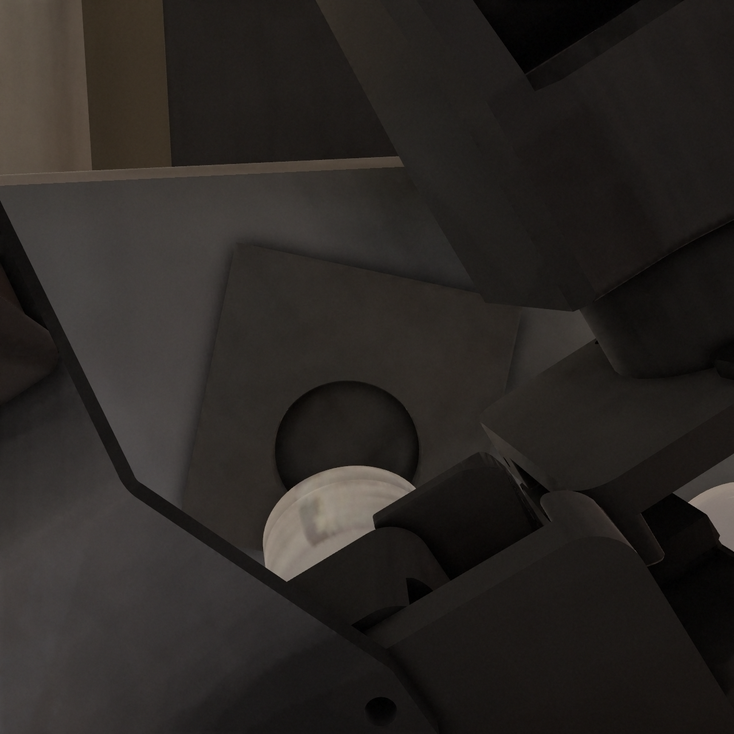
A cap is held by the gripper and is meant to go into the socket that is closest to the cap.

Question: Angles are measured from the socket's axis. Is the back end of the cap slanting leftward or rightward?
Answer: It slants rightward.

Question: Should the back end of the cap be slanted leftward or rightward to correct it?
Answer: It should be slanted leftward.

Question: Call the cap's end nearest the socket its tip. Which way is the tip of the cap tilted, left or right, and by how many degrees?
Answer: Left, 8 degrees

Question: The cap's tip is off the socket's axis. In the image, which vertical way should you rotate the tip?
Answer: Down

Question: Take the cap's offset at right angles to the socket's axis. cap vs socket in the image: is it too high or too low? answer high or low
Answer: low

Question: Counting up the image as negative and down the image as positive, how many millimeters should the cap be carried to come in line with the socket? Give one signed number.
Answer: -16 mm

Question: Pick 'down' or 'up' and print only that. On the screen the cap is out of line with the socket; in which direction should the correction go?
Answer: up
